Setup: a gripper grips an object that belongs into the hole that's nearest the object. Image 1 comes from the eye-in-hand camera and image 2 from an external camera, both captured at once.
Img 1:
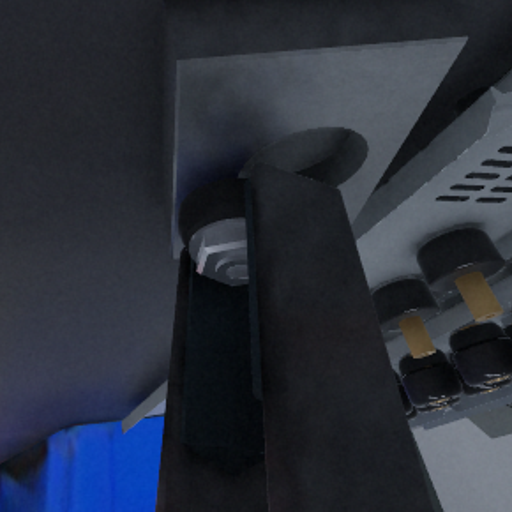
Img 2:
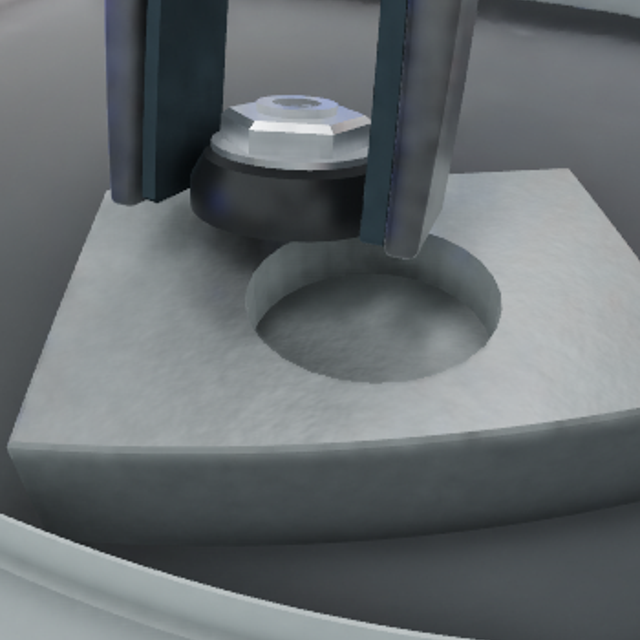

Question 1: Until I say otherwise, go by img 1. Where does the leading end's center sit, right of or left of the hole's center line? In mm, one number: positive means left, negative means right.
+18.7
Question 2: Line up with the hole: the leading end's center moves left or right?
Right
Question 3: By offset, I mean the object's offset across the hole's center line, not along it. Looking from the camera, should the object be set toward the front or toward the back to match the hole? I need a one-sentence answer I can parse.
It should be set toward the front.
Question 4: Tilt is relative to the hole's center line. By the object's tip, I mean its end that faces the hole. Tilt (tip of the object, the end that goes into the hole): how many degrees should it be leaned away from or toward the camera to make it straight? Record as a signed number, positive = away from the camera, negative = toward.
-8°
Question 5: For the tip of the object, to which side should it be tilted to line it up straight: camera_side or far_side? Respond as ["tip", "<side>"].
["tip", "camera_side"]
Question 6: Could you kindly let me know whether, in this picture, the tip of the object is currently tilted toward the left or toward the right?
The tip is tilted toward the right.
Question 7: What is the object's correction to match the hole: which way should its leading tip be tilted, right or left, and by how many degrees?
Left, 9 degrees
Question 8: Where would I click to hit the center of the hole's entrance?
(302, 169)
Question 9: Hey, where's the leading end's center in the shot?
(237, 214)
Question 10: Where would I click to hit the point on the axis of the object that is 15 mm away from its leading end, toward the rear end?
(241, 272)
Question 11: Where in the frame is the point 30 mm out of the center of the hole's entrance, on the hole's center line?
(350, 292)
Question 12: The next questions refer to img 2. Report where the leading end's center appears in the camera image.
(292, 204)
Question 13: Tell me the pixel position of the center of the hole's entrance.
(374, 292)
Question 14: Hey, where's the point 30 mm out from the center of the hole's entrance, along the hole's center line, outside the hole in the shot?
(380, 70)
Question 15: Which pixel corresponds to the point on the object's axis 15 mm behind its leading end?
(297, 102)
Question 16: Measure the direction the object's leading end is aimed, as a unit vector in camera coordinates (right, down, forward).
[-0.03, 0.96, 0.28]
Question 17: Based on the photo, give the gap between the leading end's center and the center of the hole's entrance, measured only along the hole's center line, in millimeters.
4.3 mm
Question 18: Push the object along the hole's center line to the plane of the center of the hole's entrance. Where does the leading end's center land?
(293, 229)
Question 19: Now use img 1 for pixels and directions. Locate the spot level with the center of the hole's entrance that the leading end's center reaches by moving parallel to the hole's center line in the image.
(233, 199)
